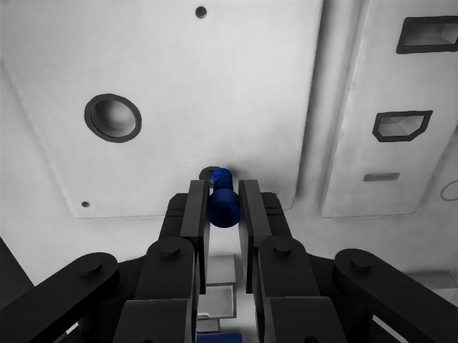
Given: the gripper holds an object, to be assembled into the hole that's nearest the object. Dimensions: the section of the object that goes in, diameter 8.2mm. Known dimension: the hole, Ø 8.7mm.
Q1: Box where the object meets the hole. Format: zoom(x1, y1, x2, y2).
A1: zoom(170, 140, 290, 260)
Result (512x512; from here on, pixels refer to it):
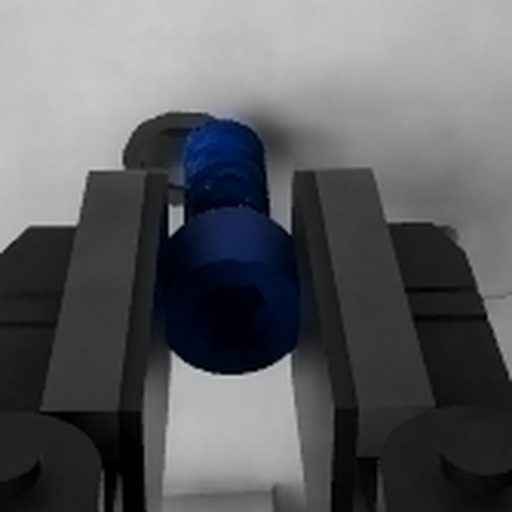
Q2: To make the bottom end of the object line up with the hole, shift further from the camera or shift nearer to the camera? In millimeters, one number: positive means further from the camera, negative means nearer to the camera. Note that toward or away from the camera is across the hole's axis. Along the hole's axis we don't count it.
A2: 4
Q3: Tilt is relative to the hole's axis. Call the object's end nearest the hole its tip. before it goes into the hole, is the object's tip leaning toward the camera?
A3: no
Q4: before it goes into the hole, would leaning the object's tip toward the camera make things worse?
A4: no
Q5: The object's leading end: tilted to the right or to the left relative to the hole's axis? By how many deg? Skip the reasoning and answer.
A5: 0°
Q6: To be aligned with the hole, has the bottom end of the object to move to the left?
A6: Yes
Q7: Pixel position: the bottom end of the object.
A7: [223, 151]
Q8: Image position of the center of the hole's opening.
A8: [182, 159]
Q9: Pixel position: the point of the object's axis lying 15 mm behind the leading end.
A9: [228, 234]
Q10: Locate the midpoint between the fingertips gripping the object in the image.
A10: [232, 301]
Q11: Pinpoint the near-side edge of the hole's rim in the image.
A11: [180, 126]
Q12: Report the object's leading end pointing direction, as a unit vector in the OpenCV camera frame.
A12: [-0.04, -0.51, 0.86]
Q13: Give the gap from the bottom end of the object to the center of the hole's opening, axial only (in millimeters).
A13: 4 mm
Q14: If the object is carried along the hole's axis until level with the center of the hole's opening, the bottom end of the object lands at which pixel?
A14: [222, 126]
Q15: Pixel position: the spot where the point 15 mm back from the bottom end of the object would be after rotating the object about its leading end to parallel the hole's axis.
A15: [228, 251]
